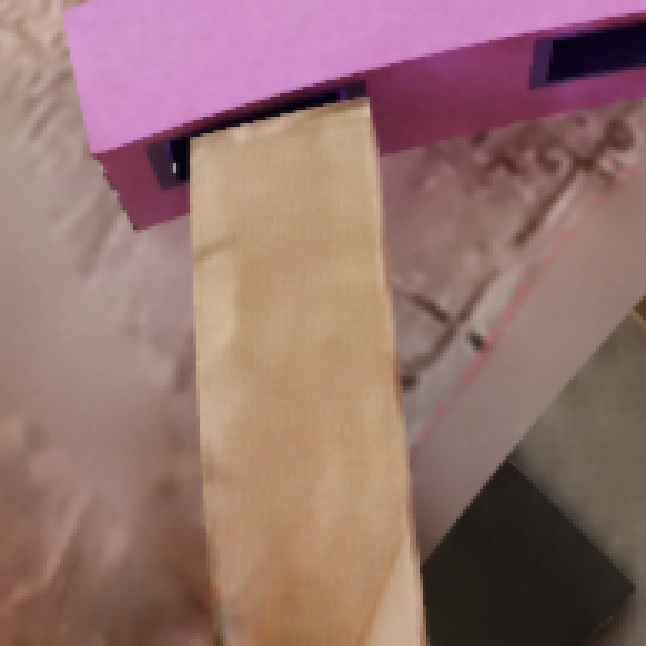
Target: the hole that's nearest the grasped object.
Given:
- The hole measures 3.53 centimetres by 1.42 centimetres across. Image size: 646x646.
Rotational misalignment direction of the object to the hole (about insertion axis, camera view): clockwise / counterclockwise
counterclockwise
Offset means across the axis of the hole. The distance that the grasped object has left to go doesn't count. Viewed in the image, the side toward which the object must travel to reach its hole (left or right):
Left
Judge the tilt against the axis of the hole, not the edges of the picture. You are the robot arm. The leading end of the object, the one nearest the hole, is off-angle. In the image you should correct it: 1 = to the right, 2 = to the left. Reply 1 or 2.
2
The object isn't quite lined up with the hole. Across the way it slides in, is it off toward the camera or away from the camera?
toward
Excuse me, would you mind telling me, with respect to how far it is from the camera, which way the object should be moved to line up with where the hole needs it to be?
Farther from the camera
